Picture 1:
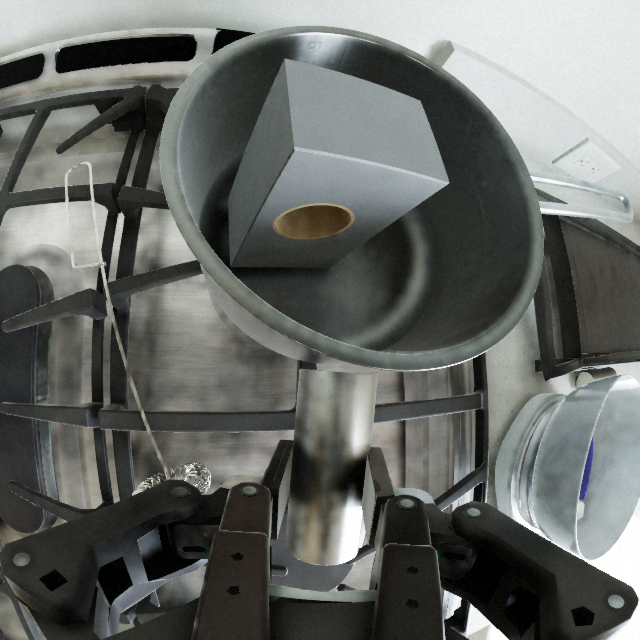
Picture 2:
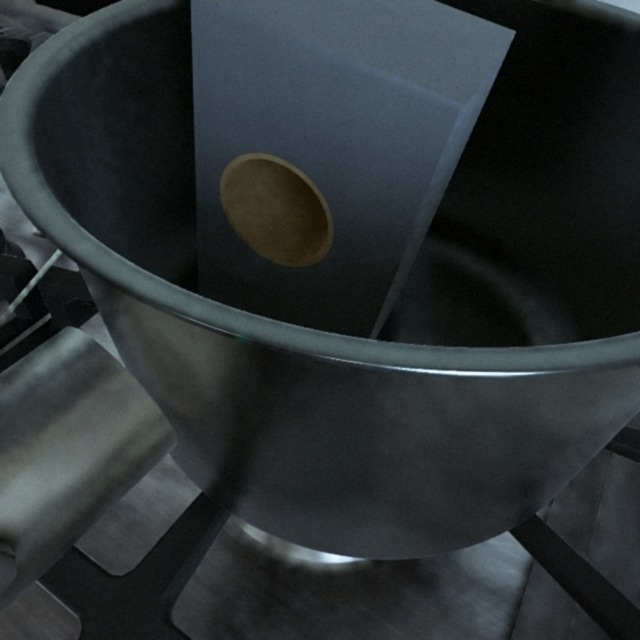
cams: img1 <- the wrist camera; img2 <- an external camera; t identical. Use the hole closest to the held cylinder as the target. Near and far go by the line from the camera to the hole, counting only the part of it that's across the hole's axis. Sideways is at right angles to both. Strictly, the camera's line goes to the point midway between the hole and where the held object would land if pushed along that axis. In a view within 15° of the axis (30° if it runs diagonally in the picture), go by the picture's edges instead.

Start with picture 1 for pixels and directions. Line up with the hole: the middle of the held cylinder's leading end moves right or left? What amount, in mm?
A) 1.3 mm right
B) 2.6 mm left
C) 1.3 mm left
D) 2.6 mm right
B

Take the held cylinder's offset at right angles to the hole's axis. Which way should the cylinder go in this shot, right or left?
It should go left.

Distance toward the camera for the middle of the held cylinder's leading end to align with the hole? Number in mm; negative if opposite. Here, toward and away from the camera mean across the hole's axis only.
-0.2
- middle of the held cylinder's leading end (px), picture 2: (121, 388)
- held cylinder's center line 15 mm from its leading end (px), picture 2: (54, 443)

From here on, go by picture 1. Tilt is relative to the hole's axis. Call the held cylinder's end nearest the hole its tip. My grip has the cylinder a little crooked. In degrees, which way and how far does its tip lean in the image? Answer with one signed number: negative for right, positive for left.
-12°

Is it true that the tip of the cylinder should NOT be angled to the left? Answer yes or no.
no
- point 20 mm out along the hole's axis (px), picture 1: (319, 265)
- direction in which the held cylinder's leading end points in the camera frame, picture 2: [0.61, -0.60, 0.51]
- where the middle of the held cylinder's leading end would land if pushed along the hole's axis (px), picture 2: (282, 214)
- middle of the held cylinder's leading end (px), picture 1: (338, 372)
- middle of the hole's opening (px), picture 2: (274, 214)
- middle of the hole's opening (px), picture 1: (313, 223)
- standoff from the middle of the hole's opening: 64.5 mm
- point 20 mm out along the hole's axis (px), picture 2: (235, 256)
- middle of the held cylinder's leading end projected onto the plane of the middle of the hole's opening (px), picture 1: (319, 222)

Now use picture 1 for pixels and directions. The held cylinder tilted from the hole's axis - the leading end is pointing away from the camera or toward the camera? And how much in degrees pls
away, 1°
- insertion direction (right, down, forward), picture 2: [0.44, -0.66, 0.61]
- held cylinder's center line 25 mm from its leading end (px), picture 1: (333, 433)

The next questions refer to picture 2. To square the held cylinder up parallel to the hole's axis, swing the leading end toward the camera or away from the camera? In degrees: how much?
away, 9°

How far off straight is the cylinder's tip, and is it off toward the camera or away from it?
9°, toward the camera

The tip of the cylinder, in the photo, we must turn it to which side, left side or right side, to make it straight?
left
